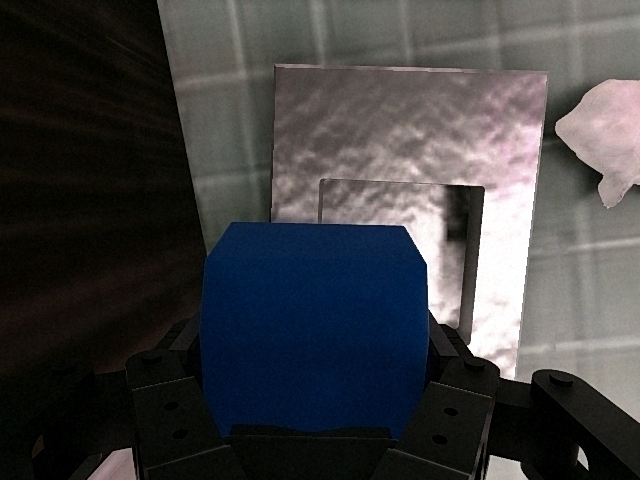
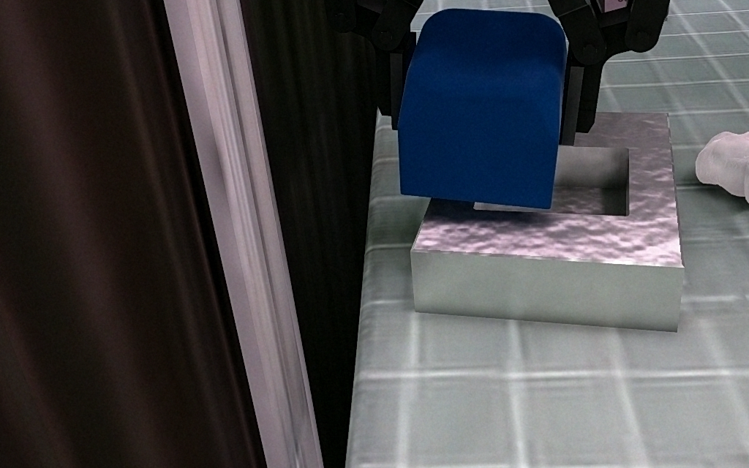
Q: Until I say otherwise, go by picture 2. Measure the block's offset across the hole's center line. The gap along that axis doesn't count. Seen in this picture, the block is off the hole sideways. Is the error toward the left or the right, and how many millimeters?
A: Toward the left, 31.9 mm

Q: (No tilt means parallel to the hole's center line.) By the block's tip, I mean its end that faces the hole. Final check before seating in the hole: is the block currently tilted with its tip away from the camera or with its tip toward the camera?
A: It is tilted with its tip 12° away from the camera.

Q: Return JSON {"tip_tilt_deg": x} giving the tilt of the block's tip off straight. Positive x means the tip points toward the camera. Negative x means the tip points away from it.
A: {"tip_tilt_deg": -12}

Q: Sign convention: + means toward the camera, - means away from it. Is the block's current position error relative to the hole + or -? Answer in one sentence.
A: The error is +.

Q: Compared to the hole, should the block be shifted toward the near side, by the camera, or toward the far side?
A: Toward the far side, 11.3 mm.

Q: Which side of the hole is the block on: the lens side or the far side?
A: the lens side

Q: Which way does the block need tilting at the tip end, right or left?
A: Right
